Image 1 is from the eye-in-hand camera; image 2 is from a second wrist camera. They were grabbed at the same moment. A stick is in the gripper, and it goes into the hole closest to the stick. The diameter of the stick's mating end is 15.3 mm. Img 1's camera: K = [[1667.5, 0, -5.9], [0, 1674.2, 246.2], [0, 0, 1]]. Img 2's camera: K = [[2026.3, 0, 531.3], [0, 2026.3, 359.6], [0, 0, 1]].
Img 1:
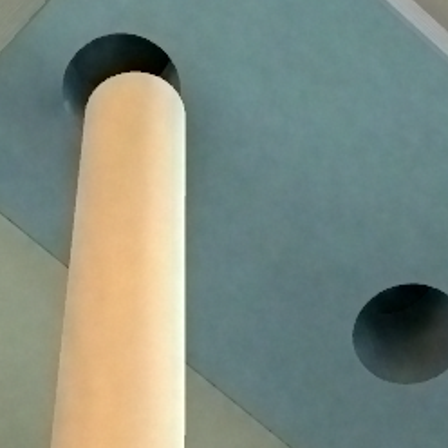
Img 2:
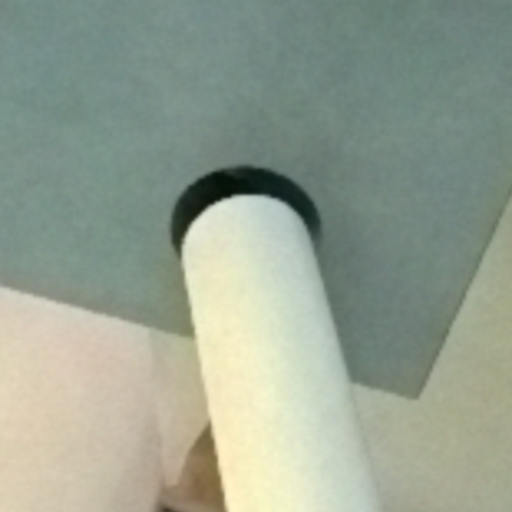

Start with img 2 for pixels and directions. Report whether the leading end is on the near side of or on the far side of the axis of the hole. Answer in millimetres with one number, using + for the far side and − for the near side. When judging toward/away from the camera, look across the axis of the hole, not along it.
-2.4

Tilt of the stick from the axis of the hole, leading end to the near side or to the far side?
far side

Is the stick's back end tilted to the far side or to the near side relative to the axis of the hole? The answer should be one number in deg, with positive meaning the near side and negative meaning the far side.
3

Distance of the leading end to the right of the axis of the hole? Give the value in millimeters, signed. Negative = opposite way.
0.2

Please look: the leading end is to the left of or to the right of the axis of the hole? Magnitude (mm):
0.2 mm right
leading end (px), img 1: [135, 114]
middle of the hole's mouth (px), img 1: [121, 90]
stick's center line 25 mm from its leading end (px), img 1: [131, 204]
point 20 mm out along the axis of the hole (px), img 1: [122, 135]
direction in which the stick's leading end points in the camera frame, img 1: [0.09, -0.56, 0.82]
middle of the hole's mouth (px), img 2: [246, 231]
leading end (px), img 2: [246, 249]
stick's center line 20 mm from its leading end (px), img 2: [269, 343]
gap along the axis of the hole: 7.4 mm
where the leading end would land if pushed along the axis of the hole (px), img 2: [249, 214]
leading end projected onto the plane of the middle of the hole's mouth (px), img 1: [134, 98]

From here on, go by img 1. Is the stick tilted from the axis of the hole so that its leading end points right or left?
right

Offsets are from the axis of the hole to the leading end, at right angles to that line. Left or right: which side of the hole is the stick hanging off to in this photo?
right
